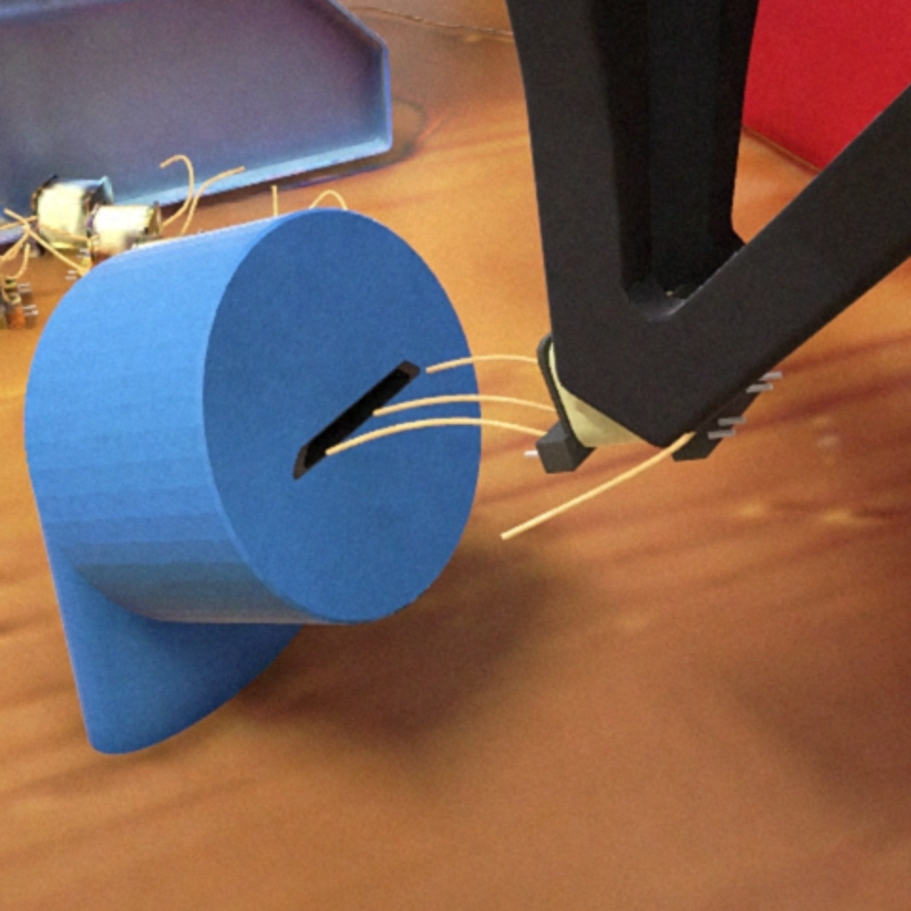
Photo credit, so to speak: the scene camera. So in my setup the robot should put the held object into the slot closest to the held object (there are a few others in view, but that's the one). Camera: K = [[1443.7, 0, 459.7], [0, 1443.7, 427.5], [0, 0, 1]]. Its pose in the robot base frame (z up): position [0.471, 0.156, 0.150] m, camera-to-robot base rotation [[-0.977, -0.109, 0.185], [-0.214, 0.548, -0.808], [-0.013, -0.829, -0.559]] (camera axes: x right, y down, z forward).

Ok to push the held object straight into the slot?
Yes. It's lined up and straight, so slide it straight in.

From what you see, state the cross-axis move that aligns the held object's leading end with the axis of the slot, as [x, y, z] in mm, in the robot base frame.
[0.0, 0.2, -0.3]

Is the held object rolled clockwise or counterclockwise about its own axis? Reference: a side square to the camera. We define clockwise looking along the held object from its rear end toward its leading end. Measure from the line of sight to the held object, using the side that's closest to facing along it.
Counterclockwise

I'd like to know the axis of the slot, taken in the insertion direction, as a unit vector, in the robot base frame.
[0.87, -0.29, -0.39]

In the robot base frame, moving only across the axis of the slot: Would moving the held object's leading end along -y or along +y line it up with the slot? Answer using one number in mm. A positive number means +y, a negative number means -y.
0.2

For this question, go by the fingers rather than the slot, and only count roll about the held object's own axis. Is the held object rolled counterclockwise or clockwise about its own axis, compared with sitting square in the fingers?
Counterclockwise

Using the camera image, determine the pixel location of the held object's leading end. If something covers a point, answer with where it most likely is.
(379, 409)

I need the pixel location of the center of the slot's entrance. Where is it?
(357, 414)

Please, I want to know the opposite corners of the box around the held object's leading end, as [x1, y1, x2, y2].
[326, 367, 427, 454]

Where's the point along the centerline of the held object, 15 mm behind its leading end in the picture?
(475, 395)

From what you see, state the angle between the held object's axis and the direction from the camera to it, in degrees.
49

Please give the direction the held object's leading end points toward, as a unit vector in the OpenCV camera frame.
[-0.78, 0.10, 0.62]

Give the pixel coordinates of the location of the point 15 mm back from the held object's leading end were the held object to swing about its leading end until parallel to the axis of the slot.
(476, 398)

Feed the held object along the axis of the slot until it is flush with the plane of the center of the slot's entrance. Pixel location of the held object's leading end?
(357, 411)
